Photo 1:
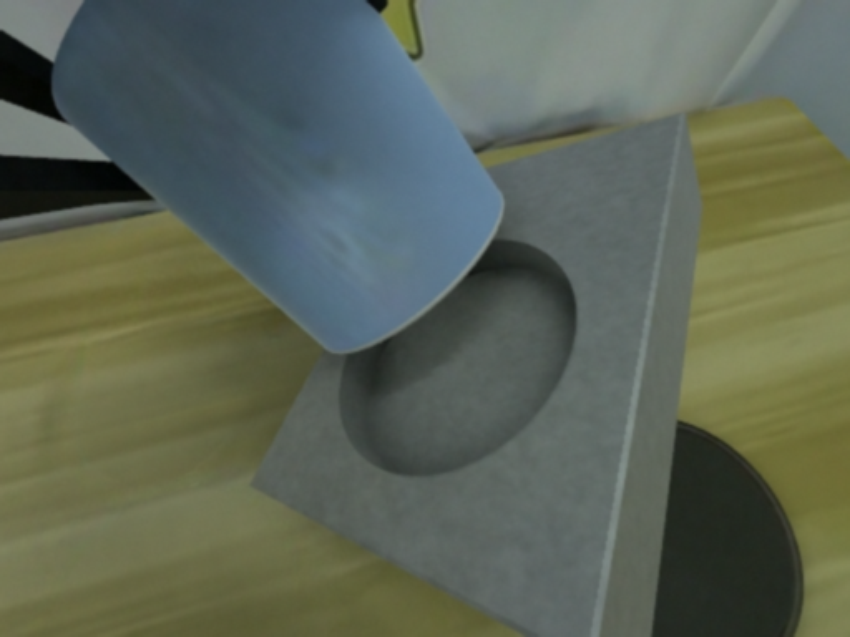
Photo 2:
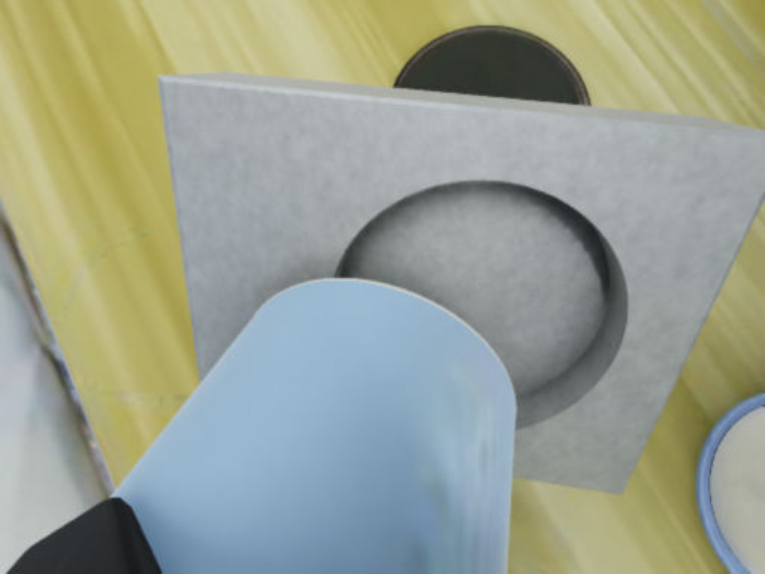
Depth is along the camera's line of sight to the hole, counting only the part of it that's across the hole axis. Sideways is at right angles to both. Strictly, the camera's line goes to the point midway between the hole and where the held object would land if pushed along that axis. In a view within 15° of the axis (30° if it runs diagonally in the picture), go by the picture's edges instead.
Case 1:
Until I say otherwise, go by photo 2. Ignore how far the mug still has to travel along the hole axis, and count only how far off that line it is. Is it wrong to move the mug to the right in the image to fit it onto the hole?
No
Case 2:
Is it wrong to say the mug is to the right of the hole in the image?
Yes
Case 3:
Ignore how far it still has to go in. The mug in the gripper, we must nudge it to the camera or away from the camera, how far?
To the camera, 20.7 mm.
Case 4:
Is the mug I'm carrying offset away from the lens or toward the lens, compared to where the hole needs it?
It's offset away from the lens.
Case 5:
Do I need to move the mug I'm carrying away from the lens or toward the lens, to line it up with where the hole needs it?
I need to move it toward the lens.
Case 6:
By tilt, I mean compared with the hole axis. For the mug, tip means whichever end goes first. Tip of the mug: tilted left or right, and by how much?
Right by 8°
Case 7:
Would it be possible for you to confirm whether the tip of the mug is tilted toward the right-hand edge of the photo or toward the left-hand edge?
It is tilted toward the right-hand edge.
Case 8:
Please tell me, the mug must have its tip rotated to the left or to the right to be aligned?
To the left.
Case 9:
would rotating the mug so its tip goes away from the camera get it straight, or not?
yes
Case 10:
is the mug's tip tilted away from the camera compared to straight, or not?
no
